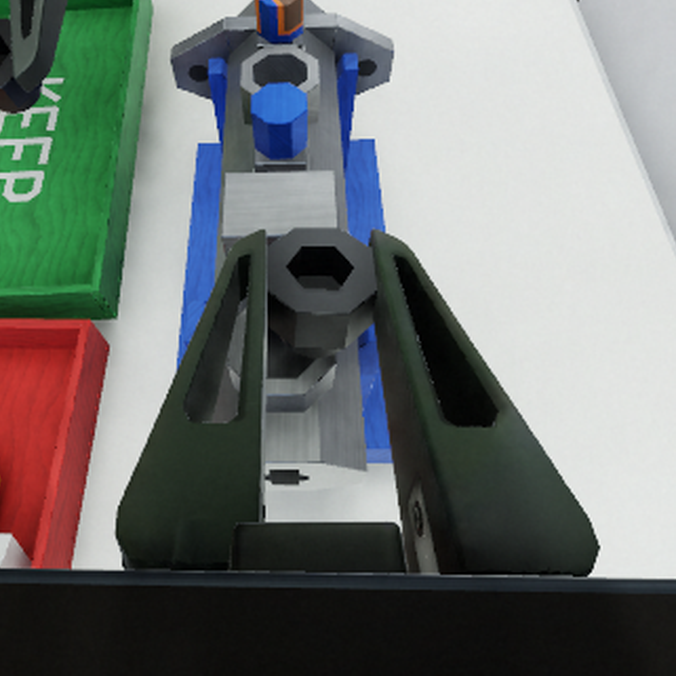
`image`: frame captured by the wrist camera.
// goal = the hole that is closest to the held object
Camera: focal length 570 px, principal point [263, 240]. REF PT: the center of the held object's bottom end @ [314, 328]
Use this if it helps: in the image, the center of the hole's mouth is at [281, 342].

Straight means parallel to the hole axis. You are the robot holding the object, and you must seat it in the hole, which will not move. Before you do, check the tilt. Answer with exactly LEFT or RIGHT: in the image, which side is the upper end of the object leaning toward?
RIGHT

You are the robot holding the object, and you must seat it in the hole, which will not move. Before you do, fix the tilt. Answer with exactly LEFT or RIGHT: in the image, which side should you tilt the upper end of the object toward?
LEFT

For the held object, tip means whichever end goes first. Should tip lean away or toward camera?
away

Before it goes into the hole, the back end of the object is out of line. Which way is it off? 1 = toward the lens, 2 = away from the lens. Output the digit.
2

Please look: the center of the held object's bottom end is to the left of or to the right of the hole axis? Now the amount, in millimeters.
7.9 mm right

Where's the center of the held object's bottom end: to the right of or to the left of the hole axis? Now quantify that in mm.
7.9 mm right

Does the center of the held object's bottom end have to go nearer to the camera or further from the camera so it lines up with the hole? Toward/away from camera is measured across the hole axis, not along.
nearer

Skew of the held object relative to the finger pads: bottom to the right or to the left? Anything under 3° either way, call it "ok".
ok
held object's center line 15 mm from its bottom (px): [318, 286]
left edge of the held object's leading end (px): [278, 327]
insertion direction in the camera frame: [0.05, 0.53, 0.85]
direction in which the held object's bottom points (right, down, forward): [0.00, 0.72, 0.69]
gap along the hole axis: 5.0 mm
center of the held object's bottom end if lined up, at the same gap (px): [280, 334]
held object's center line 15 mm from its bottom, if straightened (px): [316, 301]
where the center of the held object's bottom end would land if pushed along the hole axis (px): [313, 336]
